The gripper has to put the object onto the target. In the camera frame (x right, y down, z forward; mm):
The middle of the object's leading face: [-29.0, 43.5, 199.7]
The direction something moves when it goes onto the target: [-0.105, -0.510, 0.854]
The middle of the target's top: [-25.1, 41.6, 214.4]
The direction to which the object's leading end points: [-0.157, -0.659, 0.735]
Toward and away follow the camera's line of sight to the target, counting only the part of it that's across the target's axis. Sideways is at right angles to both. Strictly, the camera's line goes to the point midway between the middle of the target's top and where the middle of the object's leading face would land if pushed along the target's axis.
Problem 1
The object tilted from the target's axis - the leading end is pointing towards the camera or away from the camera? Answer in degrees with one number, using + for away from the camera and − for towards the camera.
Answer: -11

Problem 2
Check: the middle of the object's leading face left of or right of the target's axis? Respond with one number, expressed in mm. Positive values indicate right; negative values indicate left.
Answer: -5.8

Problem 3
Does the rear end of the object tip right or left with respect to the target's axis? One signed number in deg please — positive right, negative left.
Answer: 4

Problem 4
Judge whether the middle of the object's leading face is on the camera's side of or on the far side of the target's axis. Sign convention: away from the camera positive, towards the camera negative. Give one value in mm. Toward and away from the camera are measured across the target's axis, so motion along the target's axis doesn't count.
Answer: -5.6
